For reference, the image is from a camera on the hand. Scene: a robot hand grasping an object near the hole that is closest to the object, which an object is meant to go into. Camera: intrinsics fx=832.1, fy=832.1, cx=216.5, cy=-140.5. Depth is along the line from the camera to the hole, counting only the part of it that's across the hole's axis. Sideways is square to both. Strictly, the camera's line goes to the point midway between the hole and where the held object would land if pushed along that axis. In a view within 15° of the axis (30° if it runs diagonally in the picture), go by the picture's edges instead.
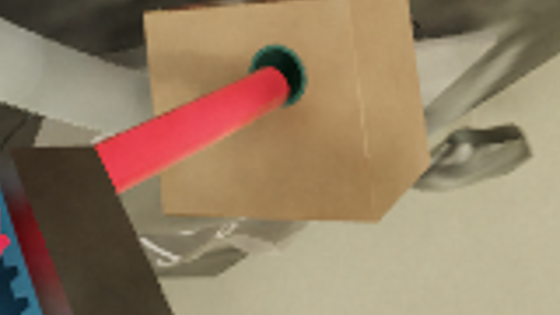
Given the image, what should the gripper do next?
Move the object 2 mm toward the top of the picture and 2 mm to the near side. Then slide it straight in.
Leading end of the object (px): [269, 88]
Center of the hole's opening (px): [277, 75]
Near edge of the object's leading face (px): [286, 81]
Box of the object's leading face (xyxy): [250, 67, 288, 109]
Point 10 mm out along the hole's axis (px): [260, 82]
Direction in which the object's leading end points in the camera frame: [0.45, 0.06, 0.89]
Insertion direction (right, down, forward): [0.46, 0.07, 0.88]
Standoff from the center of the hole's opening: 3 mm
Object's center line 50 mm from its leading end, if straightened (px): [160, 135]
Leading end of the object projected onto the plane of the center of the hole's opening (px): [273, 86]
